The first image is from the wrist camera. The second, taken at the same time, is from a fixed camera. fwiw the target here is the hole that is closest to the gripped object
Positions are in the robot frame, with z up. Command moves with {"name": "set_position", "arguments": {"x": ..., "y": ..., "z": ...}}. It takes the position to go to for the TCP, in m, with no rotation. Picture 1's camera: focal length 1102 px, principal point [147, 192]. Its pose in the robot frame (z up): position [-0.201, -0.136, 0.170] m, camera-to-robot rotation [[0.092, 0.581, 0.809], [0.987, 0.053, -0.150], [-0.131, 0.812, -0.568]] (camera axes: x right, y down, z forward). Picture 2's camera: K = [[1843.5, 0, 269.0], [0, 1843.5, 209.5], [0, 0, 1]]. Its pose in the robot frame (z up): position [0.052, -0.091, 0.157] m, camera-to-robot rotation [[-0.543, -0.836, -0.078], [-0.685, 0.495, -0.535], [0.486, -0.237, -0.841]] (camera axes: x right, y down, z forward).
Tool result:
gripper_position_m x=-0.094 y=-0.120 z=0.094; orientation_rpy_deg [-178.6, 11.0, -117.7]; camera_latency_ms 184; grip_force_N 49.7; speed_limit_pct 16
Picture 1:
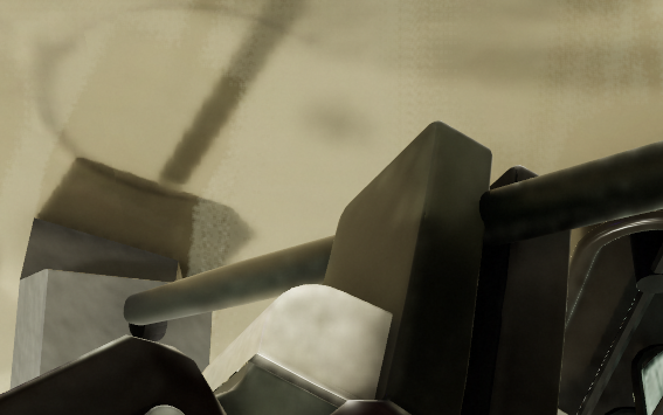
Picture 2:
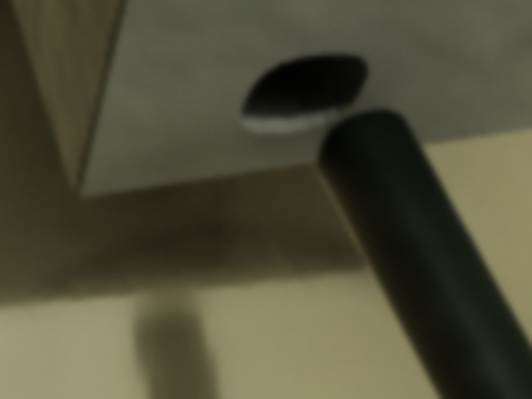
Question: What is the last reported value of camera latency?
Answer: 184 ms

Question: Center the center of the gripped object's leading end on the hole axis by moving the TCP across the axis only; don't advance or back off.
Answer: {"name": "set_position", "arguments": {"x": -0.091, "y": -0.116, "z": 0.095}}
